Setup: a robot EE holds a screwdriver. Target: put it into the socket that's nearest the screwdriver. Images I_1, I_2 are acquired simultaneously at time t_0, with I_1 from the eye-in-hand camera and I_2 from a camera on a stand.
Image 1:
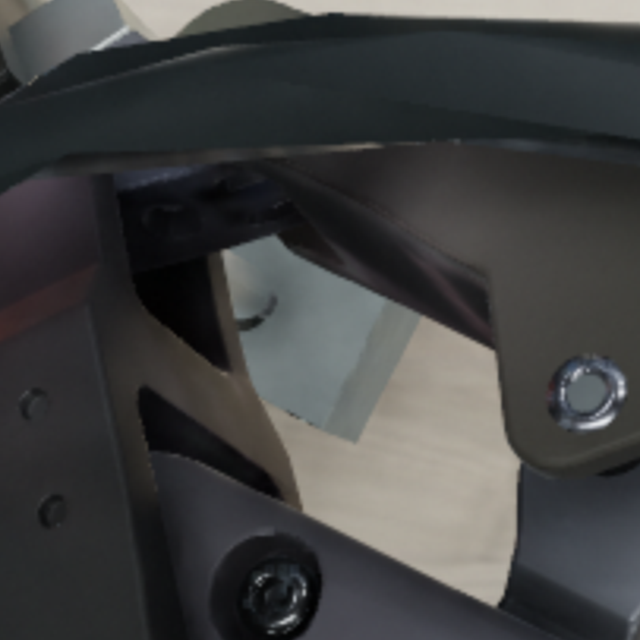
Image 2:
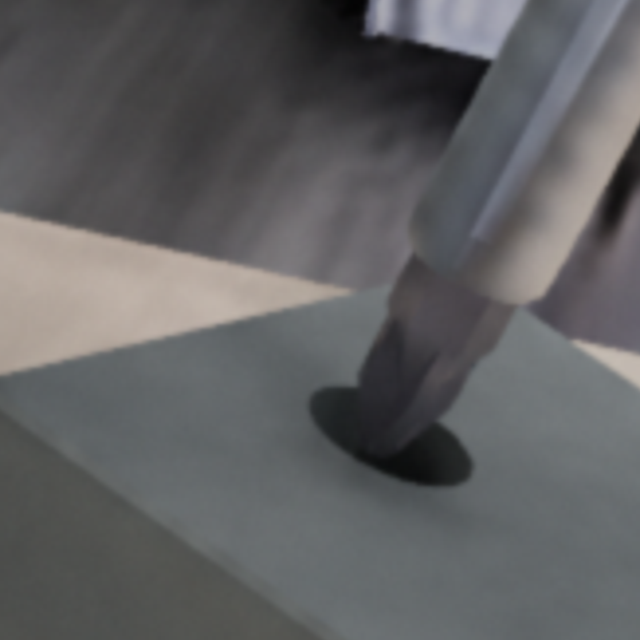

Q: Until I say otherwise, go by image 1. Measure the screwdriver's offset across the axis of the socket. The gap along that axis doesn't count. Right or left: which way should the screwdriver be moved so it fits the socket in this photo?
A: left

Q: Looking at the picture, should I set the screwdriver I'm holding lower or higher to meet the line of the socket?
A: higher

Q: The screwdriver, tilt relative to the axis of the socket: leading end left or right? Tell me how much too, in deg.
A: 5° right

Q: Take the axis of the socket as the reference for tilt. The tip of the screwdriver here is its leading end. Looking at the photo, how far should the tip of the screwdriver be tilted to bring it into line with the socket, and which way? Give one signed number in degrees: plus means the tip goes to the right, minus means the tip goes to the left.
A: -5°

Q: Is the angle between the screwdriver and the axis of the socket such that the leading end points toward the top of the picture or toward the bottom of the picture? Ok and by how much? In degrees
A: 1° down
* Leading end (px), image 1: (269, 305)
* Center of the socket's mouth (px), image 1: (240, 300)
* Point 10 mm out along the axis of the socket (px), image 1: (227, 291)
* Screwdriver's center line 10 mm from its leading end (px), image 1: (252, 296)
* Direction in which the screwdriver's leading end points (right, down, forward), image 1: [0.36, 0.30, 0.88]
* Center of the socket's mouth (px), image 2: (392, 435)
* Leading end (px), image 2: (373, 448)
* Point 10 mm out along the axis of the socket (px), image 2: (457, 313)
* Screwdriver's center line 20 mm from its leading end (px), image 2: (515, 186)
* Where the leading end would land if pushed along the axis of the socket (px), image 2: (364, 464)
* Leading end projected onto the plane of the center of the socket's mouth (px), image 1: (271, 306)

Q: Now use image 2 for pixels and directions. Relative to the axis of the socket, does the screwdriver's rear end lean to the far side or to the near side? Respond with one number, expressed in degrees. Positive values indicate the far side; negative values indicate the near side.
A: +5
